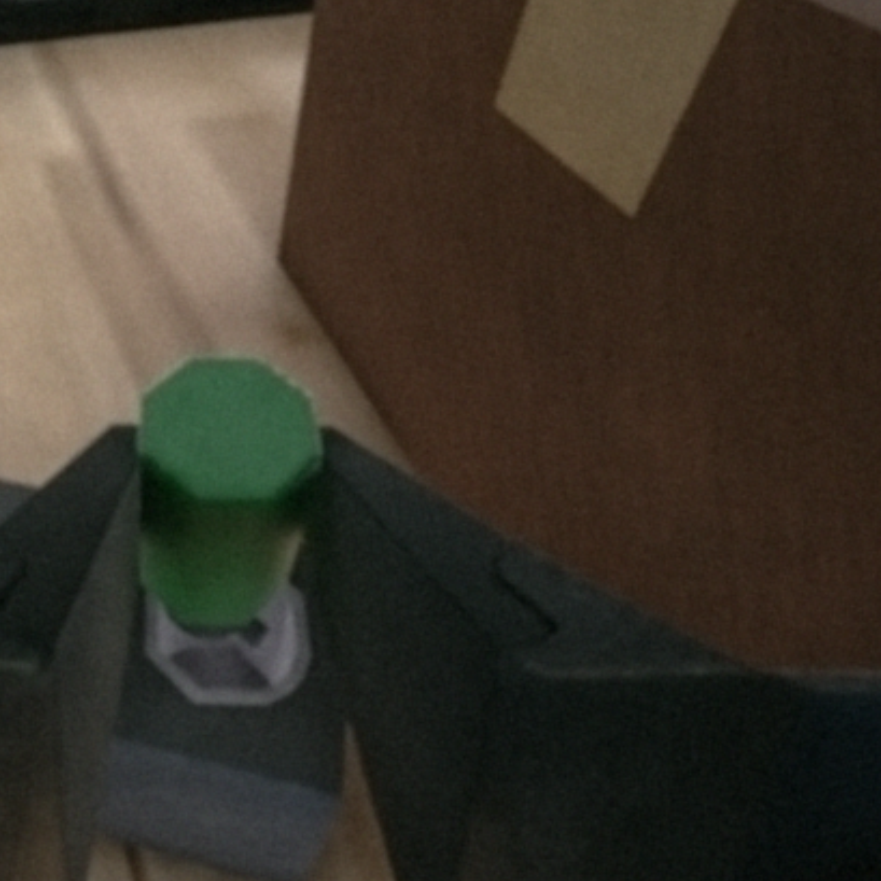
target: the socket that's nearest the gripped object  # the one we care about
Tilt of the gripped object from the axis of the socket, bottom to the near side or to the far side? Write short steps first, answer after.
If it were straight, the gripped object would be seen about 30° from end-on
It's seen about 24° from end-on
Its tail end leans 30 - 24 = 6° to the near side, so its bottom points to the far side
Final answer: far side
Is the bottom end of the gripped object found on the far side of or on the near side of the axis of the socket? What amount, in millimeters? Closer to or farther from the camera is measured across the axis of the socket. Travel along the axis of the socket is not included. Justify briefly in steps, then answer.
Bottom at (206, 599), socket at (226, 623)
Gap along the axis ≈ 3.3 mm
Pushed straight in, it lands at (205, 610)
Its miss has a component of 8.7 px to the far side
Scale that way ≈ 5.9 px/mm
Offset = 8.7 / 5.9 = 1.5 mm
Final answer: 1.5 mm to the far side
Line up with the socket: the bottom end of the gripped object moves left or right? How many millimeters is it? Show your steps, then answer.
Bottom at (206, 599), socket at (226, 623)
Gap along the axis ≈ 3.3 mm
Pushed straight in, it lands at (205, 610)
Its miss has a component of 22.4 px left
Scale that way ≈ 6.53 px/mm
Offset = 22.4 / 6.53 = 3.4 mm
Final answer: 3.4 mm right
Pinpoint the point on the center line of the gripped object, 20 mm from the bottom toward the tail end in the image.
(214, 536)
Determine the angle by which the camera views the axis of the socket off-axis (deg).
29
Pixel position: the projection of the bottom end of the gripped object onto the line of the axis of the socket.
(227, 612)
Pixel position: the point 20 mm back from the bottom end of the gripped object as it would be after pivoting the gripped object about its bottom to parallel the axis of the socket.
(215, 523)
